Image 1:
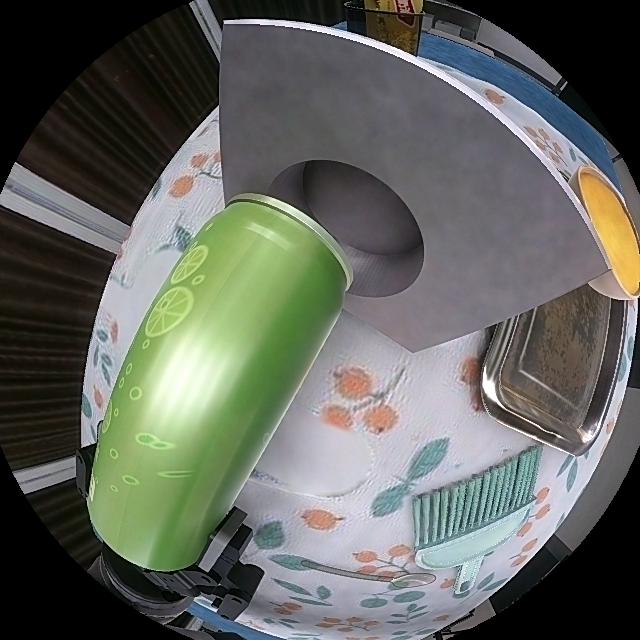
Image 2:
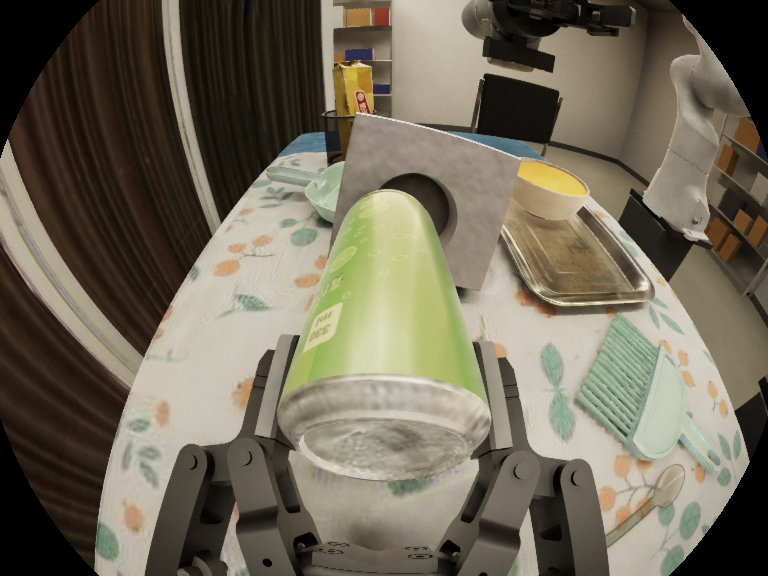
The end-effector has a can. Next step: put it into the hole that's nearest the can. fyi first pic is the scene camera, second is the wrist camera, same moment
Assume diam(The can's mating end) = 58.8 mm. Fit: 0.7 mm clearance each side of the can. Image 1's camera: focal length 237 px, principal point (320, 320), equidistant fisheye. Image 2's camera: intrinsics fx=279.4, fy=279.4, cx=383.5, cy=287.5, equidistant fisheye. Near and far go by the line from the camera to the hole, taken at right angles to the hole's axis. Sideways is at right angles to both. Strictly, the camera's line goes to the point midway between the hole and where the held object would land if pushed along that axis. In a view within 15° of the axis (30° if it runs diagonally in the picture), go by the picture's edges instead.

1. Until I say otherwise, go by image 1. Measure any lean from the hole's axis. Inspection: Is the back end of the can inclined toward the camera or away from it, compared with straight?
The back end is inclined 10° away from the camera.
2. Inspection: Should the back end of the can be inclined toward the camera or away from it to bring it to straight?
The back end should be inclined 10° toward the camera.
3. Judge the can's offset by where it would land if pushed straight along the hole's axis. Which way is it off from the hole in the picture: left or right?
Left
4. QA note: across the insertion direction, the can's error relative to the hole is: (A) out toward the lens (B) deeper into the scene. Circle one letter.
B
